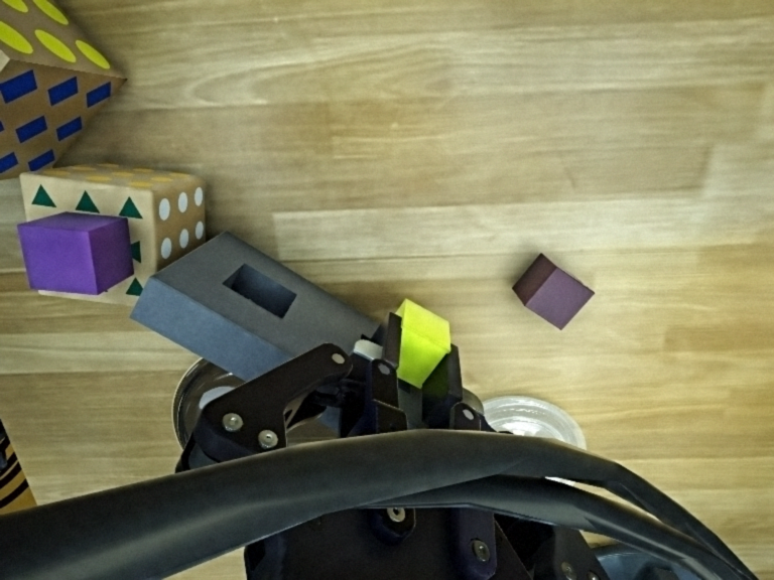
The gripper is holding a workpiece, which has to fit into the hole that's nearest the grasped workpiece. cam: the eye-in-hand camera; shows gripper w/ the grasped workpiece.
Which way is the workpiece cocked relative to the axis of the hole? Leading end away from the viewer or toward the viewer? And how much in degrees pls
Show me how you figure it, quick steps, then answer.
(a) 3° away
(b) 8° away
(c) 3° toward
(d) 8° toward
If it were straight, the workpiece would be seen about 66° from end-on
It's seen about 58° from end-on
Its tail end leans 66 - 58 = 8° toward the viewer, so its leading end points away from the viewer
Answer: b
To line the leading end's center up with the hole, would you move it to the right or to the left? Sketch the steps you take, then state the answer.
Leading end at [399, 361], hole at [384, 362]
Gap along the axis ≈ 5.3 mm
Pushed straight in, it lands at [393, 369]
Its miss has a component of 11.0 px to the right
Scale that way ≈ 2.01 px/mm
Offset = 11.0 / 2.01 = 5.5 mm
Answer: Left
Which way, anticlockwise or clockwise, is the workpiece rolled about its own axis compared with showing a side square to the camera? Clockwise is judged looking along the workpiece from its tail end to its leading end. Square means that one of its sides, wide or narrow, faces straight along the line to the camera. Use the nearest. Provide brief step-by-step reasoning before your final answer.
Across its leading end, its midline runs from [377, 350] to [420, 373]
Square to the camera, that would run from [378, 346] to [419, 377]
So it's rolled about 17° anticlockwise
Answer: Anticlockwise
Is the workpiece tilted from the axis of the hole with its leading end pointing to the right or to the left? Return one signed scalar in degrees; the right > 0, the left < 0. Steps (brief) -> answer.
Leading end at [399, 361]
20 mm back along its center line: [420, 332]
If it were straight, that would be at [422, 331]
The difference has a component of 1.1 px to the left
At about 2.1 px/mm, that's 1.1 / 2.1 = 0.5 mm
Its tail end leans asin(0.5 / 20) = 1° that way, so its leading end points to the right
Answer: 1
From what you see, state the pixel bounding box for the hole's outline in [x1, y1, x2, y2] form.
[356, 333, 410, 394]
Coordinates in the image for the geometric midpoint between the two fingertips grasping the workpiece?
[411, 345]
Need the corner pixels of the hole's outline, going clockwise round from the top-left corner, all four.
[361, 333], [408, 361], [410, 394], [356, 362]
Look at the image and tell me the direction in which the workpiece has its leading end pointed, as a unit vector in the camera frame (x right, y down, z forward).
[-0.49, 0.76, 0.43]
